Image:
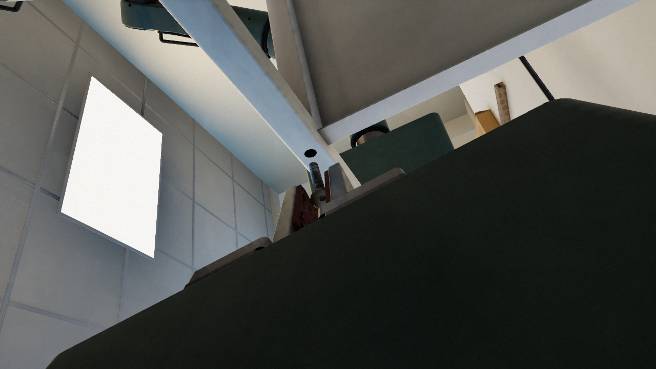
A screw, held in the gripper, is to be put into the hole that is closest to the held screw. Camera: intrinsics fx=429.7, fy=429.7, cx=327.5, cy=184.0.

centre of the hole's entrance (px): (310, 153)
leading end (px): (313, 165)
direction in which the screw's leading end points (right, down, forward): [-0.18, -0.59, 0.79]
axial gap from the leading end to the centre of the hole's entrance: 1.1 cm
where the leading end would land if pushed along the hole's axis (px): (309, 148)
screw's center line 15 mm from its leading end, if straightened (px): (318, 190)
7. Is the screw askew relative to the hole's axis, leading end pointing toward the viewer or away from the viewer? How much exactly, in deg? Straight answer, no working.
away, 15 degrees
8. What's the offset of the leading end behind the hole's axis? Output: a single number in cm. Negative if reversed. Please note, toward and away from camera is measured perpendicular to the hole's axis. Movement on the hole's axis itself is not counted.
-0.4
